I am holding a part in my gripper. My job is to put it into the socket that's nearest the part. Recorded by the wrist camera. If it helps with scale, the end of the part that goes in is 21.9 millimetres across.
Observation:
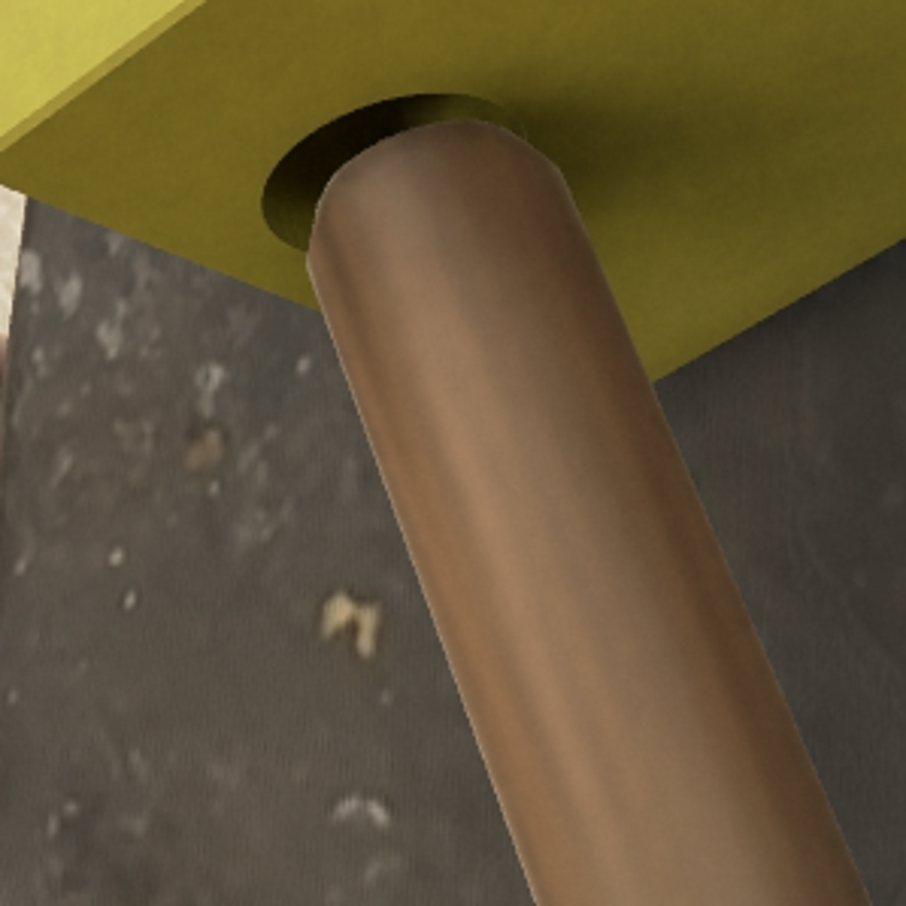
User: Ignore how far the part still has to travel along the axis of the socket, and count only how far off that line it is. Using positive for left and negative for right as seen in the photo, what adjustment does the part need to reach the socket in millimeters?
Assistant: +1.7 mm
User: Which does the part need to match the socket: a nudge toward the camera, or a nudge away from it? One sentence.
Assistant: It needs a nudge away from the camera.
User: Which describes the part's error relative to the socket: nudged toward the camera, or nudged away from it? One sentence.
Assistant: It's nudged toward the camera.
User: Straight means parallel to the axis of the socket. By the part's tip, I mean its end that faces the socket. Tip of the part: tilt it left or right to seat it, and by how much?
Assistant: Right by 2°
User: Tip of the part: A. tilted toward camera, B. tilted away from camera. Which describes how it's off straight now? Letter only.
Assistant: A
